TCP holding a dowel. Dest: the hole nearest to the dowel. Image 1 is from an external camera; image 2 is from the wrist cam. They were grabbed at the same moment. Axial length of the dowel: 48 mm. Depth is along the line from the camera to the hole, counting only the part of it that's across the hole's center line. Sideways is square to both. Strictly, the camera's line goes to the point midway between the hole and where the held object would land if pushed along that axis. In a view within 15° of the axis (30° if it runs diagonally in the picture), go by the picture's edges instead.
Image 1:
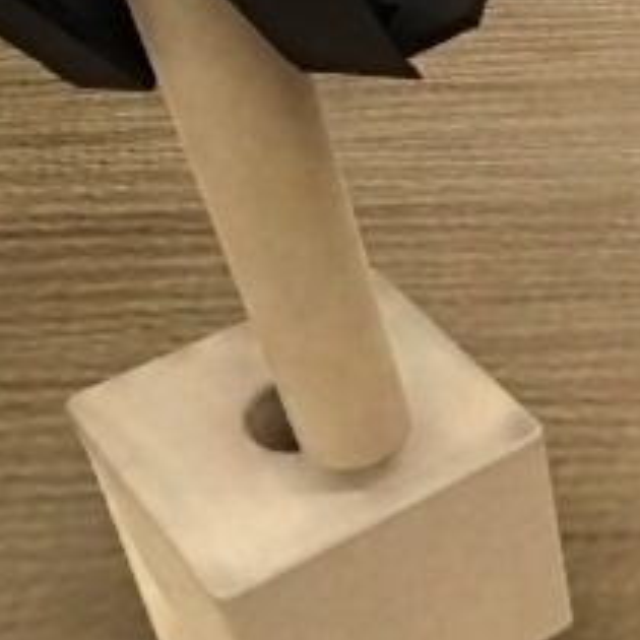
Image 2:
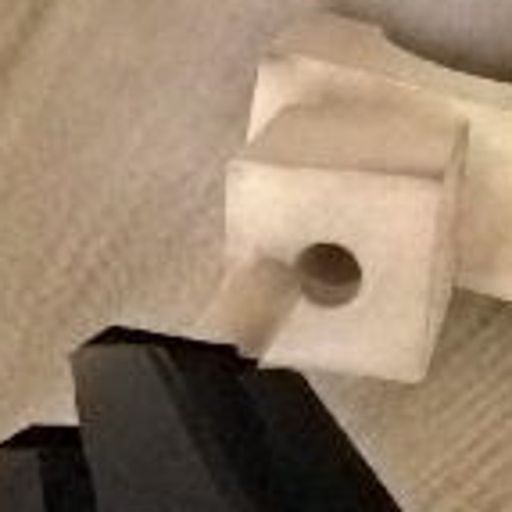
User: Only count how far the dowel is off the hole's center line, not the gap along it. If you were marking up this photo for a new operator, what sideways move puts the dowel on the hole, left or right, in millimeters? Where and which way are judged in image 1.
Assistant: Left, 4 mm
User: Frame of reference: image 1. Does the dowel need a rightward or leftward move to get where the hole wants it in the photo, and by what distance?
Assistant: Leftward, 4 mm
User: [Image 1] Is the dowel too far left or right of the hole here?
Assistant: right
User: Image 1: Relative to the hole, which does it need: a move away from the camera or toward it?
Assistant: away
